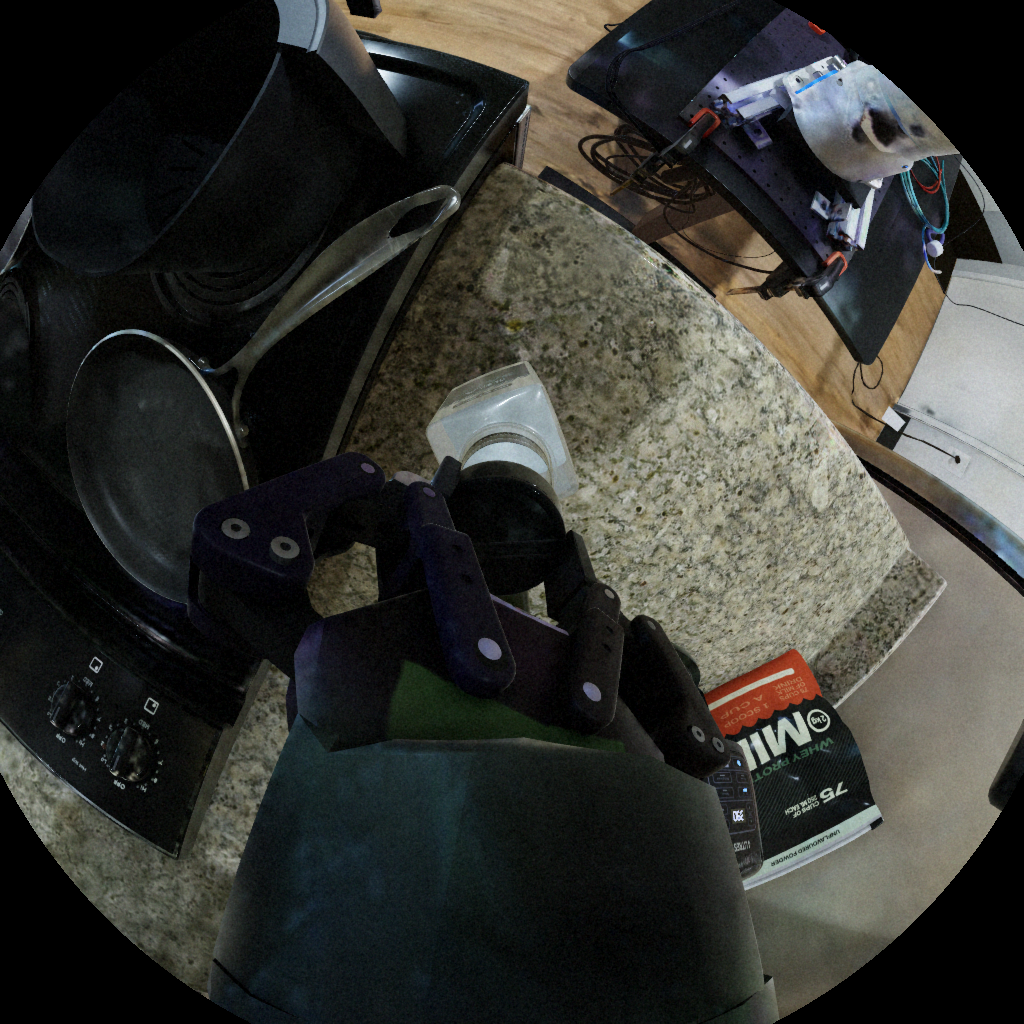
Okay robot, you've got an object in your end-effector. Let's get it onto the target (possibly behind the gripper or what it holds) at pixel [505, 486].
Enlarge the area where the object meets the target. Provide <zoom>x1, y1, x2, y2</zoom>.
<zoom>360, 380, 600, 620</zoom>
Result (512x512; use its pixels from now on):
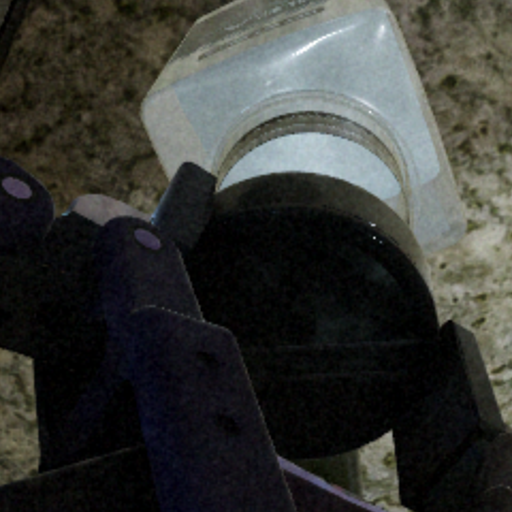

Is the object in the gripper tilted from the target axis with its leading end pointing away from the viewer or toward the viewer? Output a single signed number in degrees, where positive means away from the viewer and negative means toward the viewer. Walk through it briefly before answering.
If it were straight, the object would be seen about 29° from end-on
It's seen about 29° from end-on
Its back end leans 29 - 29 = 0°
Answer: 0

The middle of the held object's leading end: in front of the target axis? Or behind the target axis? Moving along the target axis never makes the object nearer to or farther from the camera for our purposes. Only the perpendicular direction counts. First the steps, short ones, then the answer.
Leading end at (296, 297), target at (310, 227)
Gap along the axis ≈ 28.6 mm
Pushed straight on, it lands at (296, 238)
Its miss has a component of 10.6 px away from the viewer
Scale that way ≈ 3.93 px/mm
Offset = 10.6 / 3.93 = 2.7 mm
Answer: behind
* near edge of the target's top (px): (309, 125)
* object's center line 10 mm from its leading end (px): (293, 322)
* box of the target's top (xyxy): [205, 127, 414, 318]
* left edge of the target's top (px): (204, 228)
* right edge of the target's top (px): (415, 227)
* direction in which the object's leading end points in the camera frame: [0.02, -0.46, 0.89]
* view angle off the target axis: 24°
